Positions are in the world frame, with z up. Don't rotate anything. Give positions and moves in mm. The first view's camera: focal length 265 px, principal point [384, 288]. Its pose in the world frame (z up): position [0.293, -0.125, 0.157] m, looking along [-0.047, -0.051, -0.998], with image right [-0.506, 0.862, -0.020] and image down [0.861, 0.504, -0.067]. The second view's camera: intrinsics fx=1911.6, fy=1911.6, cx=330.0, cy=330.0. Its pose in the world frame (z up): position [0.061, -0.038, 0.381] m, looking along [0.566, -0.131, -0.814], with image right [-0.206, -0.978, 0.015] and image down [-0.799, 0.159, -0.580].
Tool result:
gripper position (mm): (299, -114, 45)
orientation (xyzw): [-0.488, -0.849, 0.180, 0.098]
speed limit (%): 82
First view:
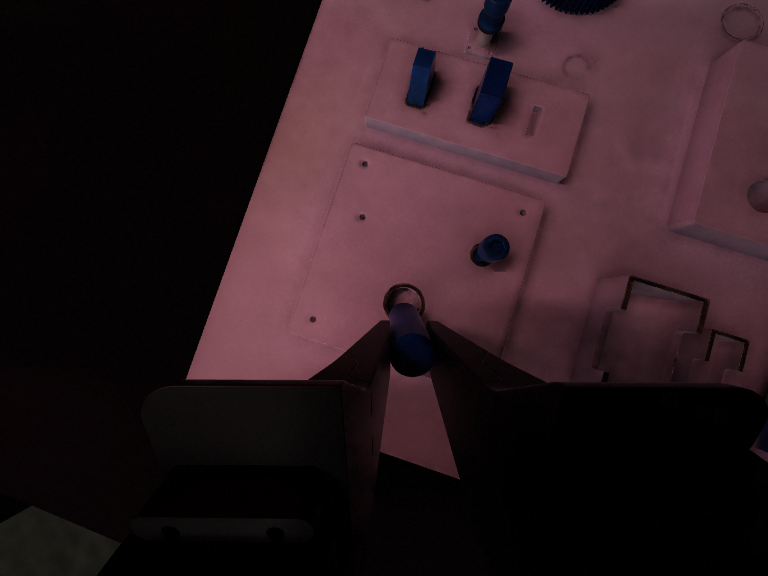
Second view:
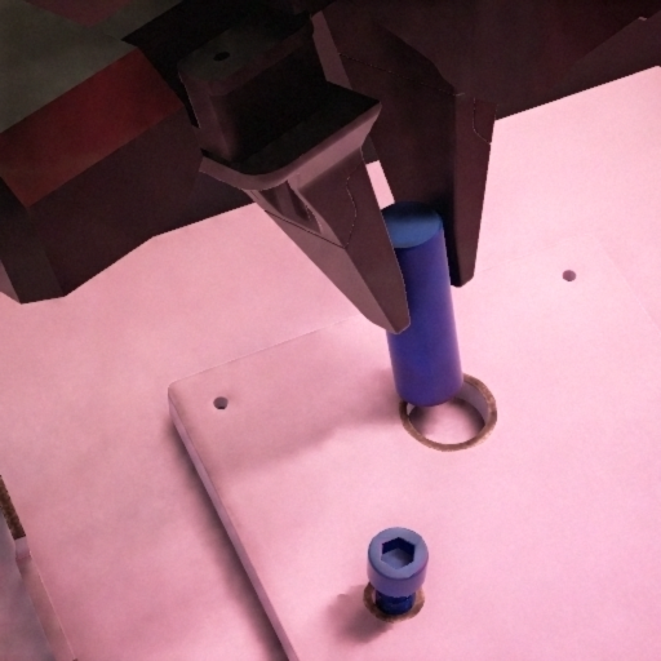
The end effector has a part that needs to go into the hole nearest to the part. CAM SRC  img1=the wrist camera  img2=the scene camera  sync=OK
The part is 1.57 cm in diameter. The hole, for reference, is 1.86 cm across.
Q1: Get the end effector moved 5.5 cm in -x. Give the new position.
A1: (244, -114, 45)
